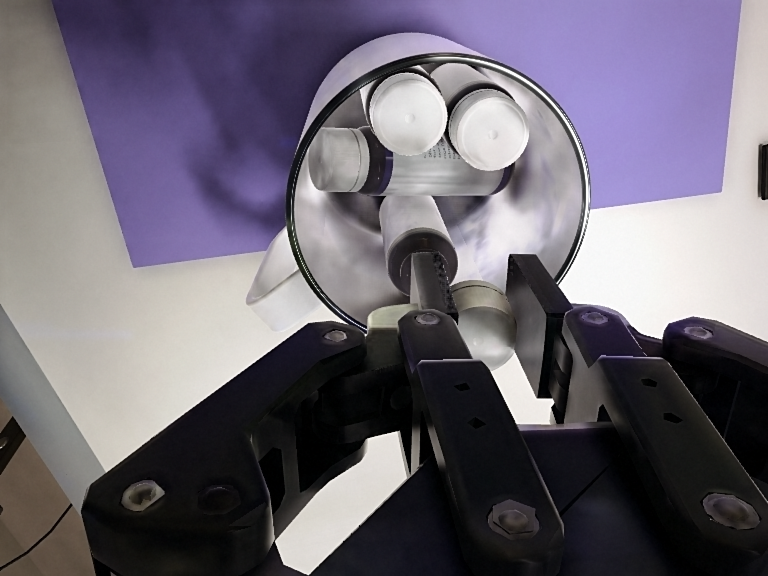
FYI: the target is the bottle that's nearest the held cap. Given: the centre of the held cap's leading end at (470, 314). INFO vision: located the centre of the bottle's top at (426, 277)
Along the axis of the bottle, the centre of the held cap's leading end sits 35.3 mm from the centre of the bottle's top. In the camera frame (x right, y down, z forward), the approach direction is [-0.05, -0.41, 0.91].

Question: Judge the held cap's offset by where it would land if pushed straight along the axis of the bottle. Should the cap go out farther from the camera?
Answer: Yes

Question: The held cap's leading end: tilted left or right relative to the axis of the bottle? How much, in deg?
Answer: 2° right

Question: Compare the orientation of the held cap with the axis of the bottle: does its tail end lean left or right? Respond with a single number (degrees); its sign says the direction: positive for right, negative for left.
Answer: -2

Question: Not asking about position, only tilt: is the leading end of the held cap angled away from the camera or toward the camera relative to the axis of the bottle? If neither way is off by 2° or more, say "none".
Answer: toward
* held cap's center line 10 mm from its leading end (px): (476, 334)
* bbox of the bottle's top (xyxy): [401, 253, 450, 299]
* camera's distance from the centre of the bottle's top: 20.9 cm
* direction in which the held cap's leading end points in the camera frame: [-0.04, -0.48, 0.87]
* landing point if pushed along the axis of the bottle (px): (451, 264)
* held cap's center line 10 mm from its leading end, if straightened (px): (476, 331)
